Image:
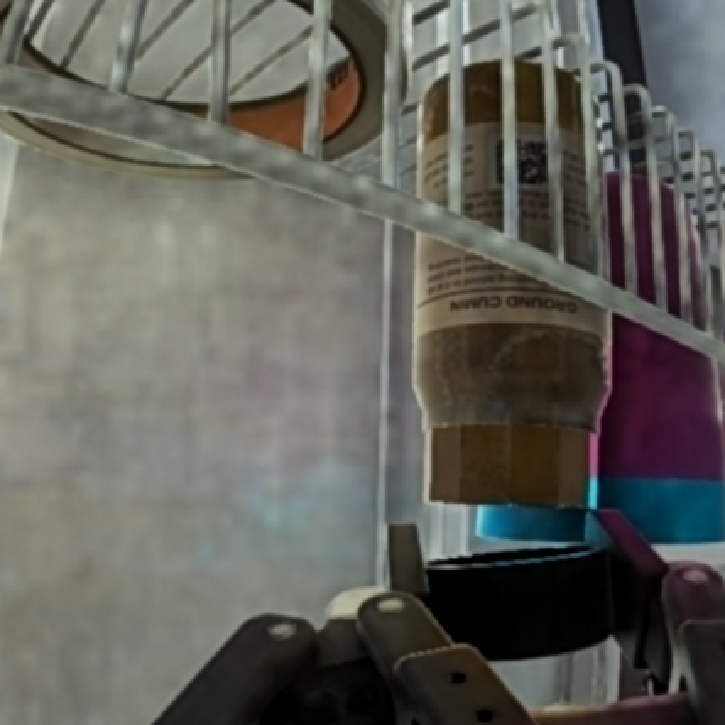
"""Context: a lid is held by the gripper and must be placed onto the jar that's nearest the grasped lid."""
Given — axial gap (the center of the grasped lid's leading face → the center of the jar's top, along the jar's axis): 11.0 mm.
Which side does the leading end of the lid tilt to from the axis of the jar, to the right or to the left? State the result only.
Left
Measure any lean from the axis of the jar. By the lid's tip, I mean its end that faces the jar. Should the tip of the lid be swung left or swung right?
It should be swung right.
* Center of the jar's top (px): (510, 506)
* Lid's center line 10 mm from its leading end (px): (514, 600)
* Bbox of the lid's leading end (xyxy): [413, 545, 608, 567]
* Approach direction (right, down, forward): [0.03, -1.00, 0.02]
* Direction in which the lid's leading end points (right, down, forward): [-0.09, -0.99, 0.04]
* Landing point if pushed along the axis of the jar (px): (512, 506)
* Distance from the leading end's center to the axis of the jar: 2.1 mm
